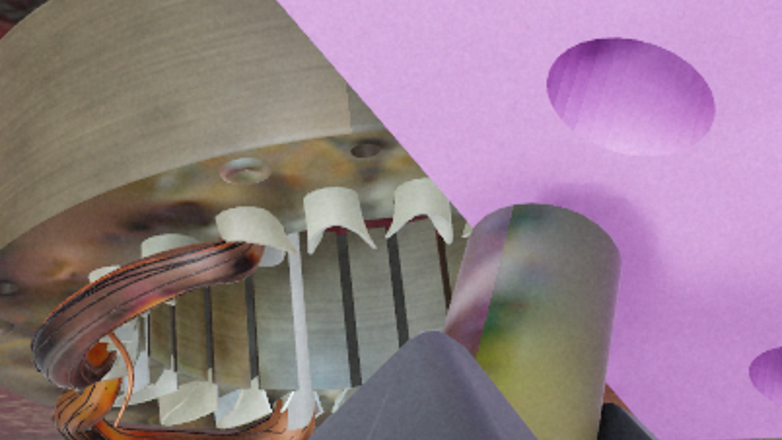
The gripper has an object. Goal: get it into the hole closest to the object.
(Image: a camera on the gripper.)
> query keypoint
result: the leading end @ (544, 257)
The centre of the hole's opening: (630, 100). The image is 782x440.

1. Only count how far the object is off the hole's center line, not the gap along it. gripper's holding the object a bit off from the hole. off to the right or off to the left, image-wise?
to the left

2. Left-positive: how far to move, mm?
-3.3 mm

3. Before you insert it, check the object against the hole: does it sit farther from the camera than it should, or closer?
Farther

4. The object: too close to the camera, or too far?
Too far

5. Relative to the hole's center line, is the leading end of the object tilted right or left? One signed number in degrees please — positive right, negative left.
-4

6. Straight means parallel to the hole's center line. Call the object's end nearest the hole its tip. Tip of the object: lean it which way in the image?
Right

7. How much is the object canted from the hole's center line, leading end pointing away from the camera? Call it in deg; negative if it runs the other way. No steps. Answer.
8

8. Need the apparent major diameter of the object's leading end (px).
157 px

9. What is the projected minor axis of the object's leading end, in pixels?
103 px

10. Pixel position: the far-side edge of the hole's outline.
(614, 151)

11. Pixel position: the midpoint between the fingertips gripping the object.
(474, 424)

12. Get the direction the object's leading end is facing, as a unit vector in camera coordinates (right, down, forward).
[0.14, -0.69, 0.71]

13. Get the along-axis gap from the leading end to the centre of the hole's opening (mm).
12.0 mm

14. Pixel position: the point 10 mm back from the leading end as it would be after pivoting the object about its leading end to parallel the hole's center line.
(514, 359)

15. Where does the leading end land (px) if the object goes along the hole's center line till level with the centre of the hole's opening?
(576, 149)
